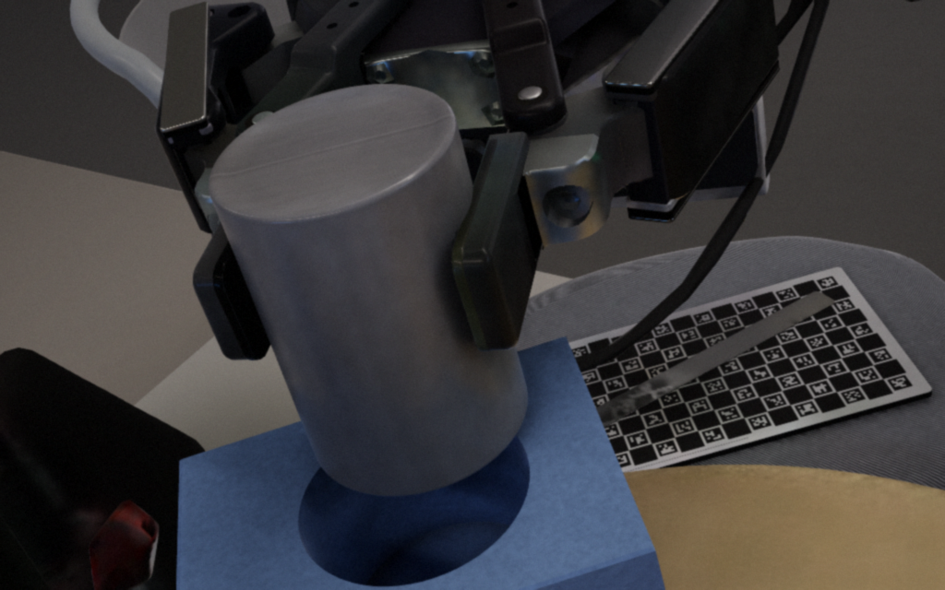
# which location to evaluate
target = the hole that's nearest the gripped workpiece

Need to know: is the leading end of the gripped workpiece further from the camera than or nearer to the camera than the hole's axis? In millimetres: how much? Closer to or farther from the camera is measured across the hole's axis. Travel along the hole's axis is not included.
17.0 mm further
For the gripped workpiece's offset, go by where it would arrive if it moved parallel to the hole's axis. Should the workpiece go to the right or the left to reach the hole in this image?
The left
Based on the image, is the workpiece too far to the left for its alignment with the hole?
No
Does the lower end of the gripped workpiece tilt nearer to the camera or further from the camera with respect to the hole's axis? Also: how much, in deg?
1° further
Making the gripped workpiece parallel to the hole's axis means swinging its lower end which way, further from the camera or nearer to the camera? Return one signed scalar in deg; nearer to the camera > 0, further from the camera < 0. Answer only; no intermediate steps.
1
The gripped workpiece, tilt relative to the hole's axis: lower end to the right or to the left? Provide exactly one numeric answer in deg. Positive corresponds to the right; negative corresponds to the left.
-1
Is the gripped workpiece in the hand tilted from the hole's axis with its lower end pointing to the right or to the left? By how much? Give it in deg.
1° left
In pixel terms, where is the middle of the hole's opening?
[413, 491]
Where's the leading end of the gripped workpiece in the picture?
[420, 417]
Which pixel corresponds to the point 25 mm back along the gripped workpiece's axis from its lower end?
[386, 317]
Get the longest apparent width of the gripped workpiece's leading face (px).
221
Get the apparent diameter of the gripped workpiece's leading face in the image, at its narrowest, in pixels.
141
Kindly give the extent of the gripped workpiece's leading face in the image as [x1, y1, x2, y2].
[314, 345, 528, 498]
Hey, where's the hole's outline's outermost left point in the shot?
[298, 536]
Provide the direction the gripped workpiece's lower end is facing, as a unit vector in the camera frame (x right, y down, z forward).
[0.23, 0.79, 0.57]
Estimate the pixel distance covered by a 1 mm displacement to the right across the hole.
5.4
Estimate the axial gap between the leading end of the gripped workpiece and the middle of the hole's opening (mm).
2.0
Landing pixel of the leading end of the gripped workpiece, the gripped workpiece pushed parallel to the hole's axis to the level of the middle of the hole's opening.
[423, 424]
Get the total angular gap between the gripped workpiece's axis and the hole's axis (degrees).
1
